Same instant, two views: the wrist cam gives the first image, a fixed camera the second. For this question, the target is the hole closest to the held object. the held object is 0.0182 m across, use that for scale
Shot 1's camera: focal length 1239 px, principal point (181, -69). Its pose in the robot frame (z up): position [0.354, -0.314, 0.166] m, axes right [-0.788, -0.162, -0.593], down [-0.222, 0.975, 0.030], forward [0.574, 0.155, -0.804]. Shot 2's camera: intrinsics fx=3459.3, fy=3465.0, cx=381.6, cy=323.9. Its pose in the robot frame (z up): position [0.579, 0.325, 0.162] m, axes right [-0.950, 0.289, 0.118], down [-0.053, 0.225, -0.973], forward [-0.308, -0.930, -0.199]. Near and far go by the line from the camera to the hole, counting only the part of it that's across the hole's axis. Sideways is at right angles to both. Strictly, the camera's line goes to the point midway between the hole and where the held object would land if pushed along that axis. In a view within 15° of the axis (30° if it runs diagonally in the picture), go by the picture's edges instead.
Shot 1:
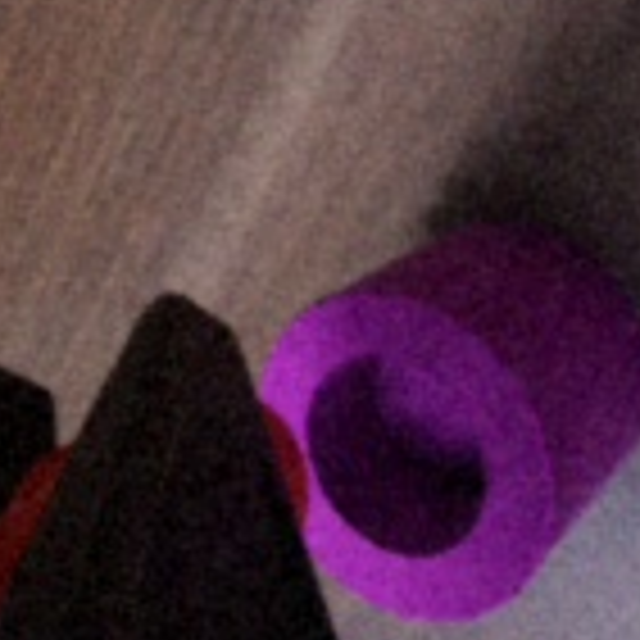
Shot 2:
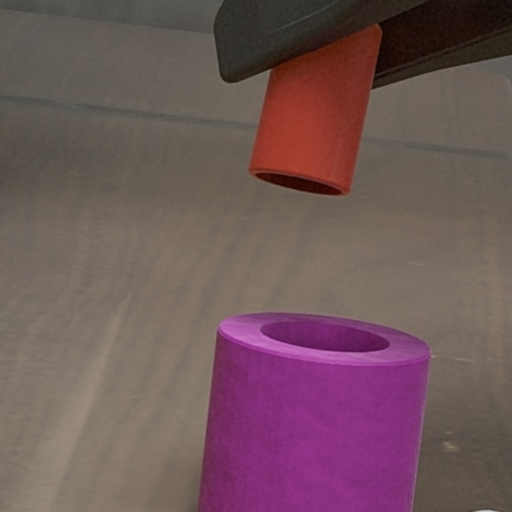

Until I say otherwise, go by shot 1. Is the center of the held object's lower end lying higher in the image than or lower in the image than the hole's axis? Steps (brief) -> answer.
Leading end at (224, 480), hole at (391, 455)
Gap along the axis ≈ 25.8 mm
Pushed straight in, it lands at (348, 395)
Its miss has a component of 73.4 px toward the top of the picture
Scale that way ≈ 9.29 px/mm
Offset = 73.4 / 9.29 = 7.9 mm
Answer: higher
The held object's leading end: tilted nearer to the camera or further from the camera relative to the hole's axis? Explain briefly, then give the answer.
If it were straight, the held object would be seen about 42° from end-on
It's seen about 24° from end-on
Its rear end leans 42 - 24 = 18° nearer to the camera, so its leading end points further from the camera
Answer: further
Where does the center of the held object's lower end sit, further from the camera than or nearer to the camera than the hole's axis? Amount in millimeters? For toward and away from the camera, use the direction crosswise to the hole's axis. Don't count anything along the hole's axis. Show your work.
Shot 1: leading end at (224, 480), hole at (391, 455)
Shot 2: leading end at (298, 184), hole at (324, 336)
Let g be the gap along the axis, d the offset away from shot 1's camera, and s the offset downward in shot 1
s ≈ -7.9 mm
In shot 1 it looks 15.0 mm out along the axis: 0.58 g + 0.81 d + 0.04 s = 15.0
In shot 2 it looks 25.7 mm out along the axis: 0.98 g - 0.19 d - 0.06 s = 25.7
Solving: g = 25.8 mm, d = 0.4 mm
Answer: 0.4 mm further
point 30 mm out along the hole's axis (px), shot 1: (247, 570)
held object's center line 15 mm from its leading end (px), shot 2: (316, 100)
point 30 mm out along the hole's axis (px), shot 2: (345, 167)
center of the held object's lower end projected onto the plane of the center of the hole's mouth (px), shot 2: (281, 329)
